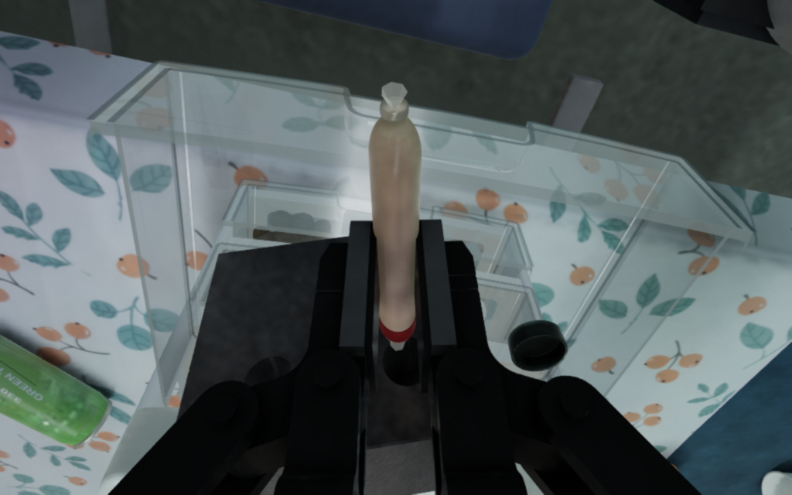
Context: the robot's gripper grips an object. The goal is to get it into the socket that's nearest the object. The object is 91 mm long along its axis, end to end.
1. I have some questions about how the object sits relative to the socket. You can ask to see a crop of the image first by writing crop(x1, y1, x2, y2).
crop(210, 160, 510, 460)
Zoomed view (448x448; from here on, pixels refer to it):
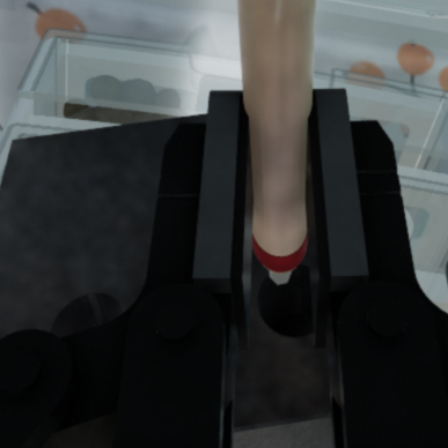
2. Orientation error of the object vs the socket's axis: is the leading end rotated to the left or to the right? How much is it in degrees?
3 degrees left
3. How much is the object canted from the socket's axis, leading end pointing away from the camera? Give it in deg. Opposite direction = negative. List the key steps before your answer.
If it were straight, the object would be seen about 41° from end-on
It's seen about 30° from end-on
Its back end leans 41 - 30 = 11° nearer to the camera, so its leading end points further from the camera
Answer: +11
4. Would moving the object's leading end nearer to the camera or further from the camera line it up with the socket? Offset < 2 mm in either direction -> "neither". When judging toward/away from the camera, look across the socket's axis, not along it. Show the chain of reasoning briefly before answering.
Leading end at [280, 271], socket at [294, 298]
Gap along the axis ≈ 3.6 mm
Pushed straight in, it lands at [281, 282]
Its miss has a component of 17.4 px further from the camera
Scale that way ≈ 3.62 px/mm
Offset = 17.4 / 3.62 = 4.8 mm
Answer: nearer
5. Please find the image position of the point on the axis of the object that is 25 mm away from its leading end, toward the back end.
[279, 204]
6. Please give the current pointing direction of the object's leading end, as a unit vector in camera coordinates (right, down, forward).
[0.01, 0.66, 0.75]
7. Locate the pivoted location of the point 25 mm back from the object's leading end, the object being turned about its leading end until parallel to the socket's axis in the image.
[271, 187]
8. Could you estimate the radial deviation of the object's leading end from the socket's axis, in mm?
5.4
